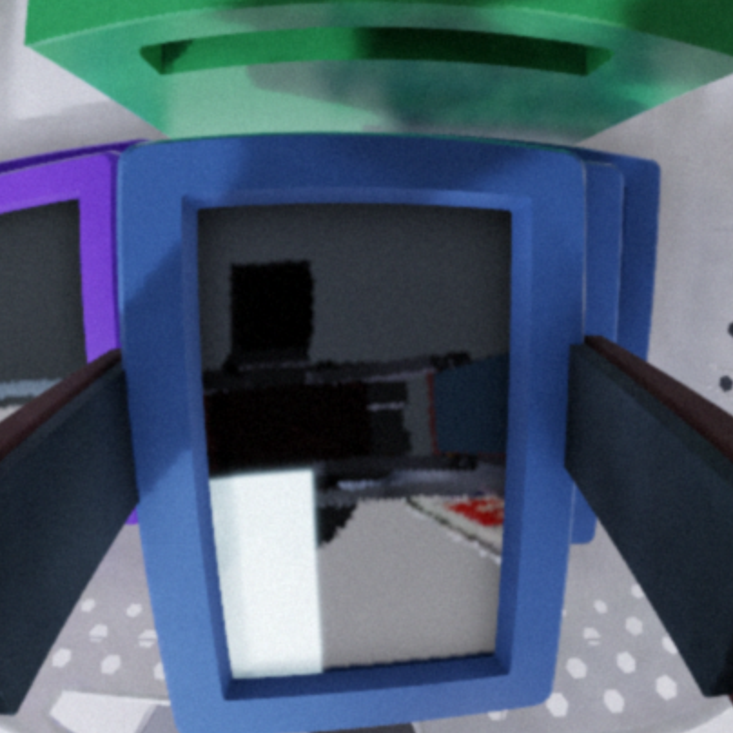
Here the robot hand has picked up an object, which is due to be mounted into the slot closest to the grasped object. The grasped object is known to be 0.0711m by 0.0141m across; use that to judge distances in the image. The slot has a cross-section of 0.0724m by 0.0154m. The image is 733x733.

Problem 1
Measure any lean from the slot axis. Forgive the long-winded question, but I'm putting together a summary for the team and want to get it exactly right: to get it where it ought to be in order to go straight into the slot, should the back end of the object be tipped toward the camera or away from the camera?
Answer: Away
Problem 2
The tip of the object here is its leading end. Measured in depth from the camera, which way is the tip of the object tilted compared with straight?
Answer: Away from the camera
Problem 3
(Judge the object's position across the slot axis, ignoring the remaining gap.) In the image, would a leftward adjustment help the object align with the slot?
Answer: No
